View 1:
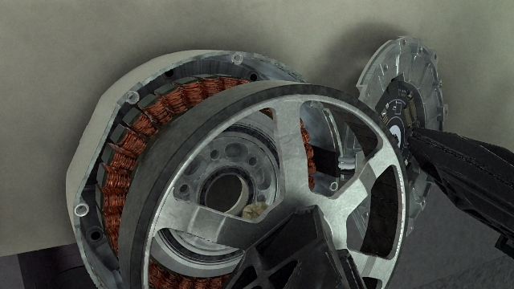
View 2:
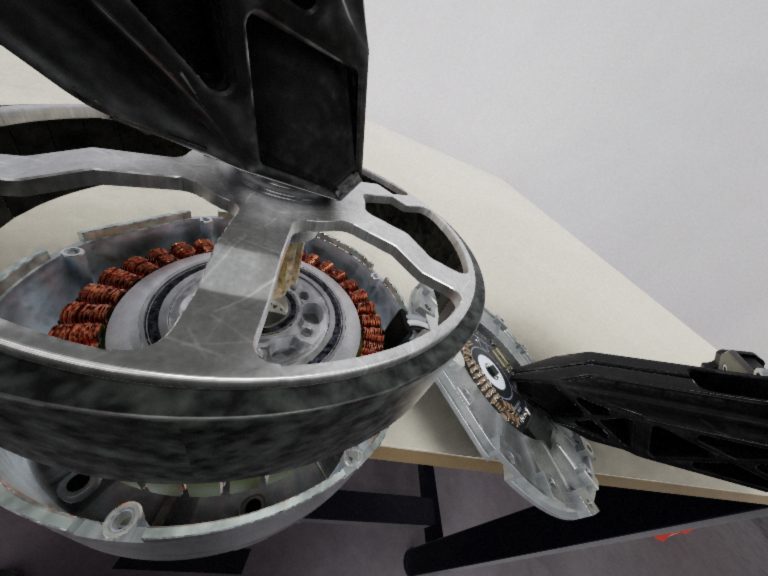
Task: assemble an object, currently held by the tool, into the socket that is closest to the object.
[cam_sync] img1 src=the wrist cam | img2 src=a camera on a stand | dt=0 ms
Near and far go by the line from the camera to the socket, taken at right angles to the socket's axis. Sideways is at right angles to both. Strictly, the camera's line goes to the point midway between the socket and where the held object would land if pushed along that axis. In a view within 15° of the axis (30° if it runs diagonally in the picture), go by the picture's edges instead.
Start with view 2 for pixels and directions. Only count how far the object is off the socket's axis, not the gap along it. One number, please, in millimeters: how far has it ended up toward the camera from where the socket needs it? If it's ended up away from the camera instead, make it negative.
+4 mm

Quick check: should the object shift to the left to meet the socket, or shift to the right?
It should shift to the left.
